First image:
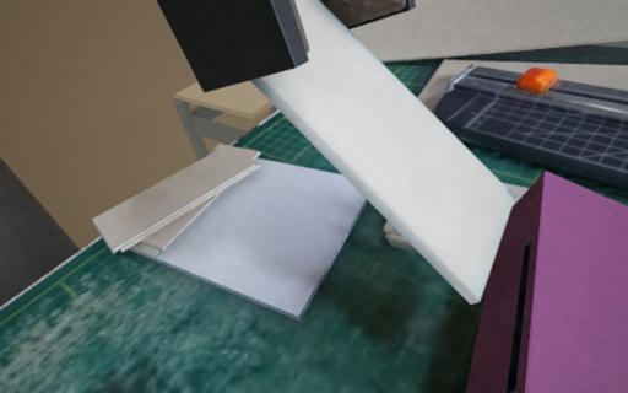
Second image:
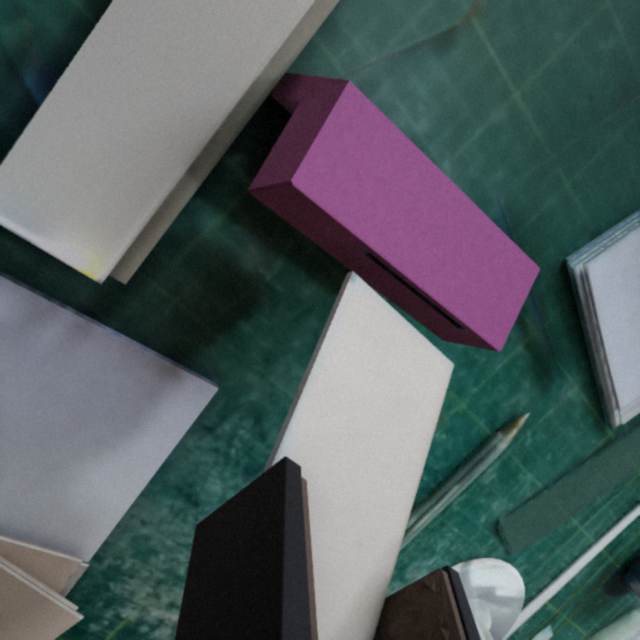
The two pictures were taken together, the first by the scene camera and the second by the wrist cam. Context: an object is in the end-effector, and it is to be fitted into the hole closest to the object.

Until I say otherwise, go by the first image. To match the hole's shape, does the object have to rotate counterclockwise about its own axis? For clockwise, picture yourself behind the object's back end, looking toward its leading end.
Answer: no
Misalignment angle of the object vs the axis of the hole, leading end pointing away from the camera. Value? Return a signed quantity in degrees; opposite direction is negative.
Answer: 10
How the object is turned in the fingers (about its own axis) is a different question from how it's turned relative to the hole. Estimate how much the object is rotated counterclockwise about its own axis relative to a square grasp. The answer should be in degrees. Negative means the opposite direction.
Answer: 1
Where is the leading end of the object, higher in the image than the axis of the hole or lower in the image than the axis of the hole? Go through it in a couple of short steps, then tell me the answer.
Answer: Leading end at (498, 243), hole at (520, 306)
Gap along the axis ≈ 11.6 mm
Pushed straight in, it lands at (546, 267)
Its miss has a component of 46.6 px up in the image
Scale that way ≈ 4.19 px/mm
Offset = 46.6 / 4.19 = 11.1 mm
Final answer: higher
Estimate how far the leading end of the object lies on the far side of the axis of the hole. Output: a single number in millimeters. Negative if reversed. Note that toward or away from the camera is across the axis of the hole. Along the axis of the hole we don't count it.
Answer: -2.0
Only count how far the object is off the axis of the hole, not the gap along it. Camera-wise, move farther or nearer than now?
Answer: Farther
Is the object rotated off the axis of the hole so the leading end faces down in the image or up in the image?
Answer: down
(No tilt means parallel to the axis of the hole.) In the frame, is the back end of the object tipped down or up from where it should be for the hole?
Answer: up
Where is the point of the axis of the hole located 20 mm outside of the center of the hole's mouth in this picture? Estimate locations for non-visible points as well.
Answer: (443, 265)
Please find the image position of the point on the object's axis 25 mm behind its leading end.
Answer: (425, 170)
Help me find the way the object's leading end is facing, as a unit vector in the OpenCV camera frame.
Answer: [0.70, 0.71, -0.01]
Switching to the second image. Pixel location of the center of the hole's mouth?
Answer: (416, 292)
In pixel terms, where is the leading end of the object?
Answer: (403, 319)
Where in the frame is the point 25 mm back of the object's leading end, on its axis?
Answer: (376, 397)
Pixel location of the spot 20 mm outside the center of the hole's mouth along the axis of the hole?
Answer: (386, 352)
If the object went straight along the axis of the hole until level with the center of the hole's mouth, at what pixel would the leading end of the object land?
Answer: (422, 282)
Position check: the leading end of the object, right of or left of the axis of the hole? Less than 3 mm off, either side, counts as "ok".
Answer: ok
